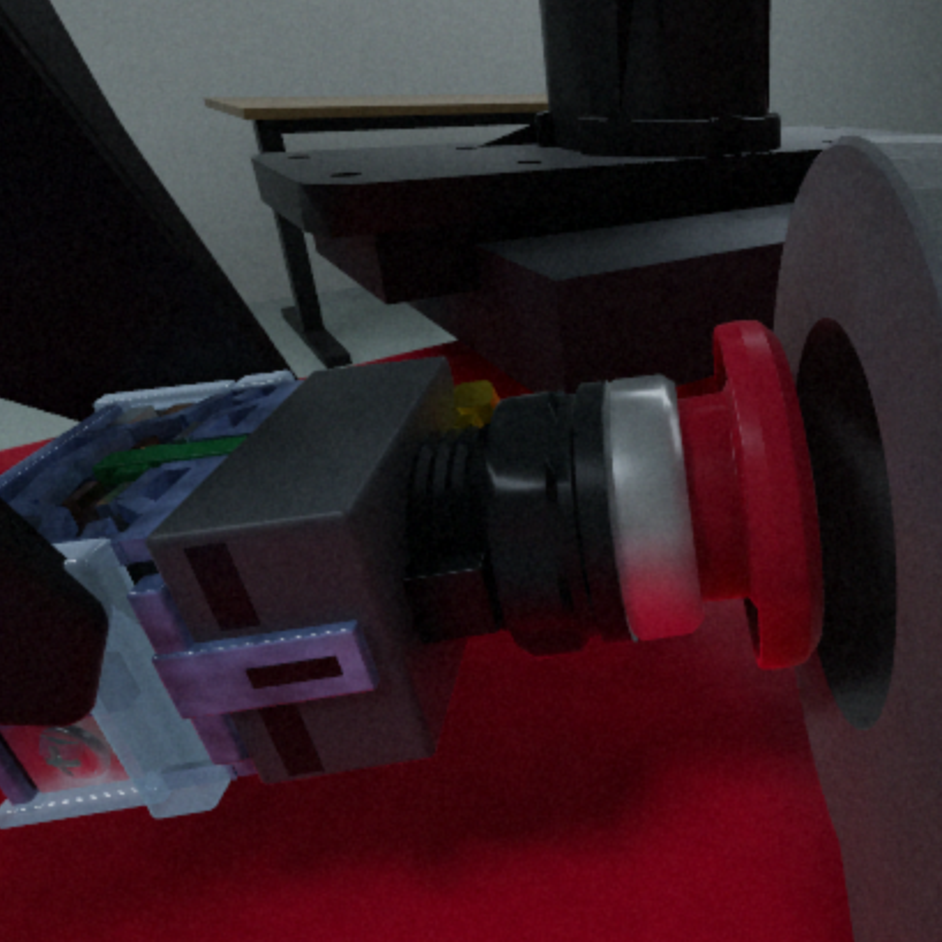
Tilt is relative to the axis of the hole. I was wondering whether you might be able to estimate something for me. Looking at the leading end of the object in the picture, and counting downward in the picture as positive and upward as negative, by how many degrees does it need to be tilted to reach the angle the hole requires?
+4°
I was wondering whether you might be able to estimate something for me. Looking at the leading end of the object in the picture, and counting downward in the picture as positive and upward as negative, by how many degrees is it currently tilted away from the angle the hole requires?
-4°
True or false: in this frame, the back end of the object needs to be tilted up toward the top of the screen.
True
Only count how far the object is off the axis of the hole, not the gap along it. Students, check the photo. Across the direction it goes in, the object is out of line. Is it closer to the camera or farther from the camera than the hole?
Farther
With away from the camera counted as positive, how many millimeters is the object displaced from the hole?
9 mm
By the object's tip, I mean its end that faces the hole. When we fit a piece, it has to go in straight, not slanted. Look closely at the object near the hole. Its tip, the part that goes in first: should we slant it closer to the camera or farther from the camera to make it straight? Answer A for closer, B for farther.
B
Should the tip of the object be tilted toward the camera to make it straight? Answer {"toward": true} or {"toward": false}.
{"toward": false}
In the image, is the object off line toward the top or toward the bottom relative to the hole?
Toward the top
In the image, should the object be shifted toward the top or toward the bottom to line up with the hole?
Toward the bottom
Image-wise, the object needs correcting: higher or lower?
Lower
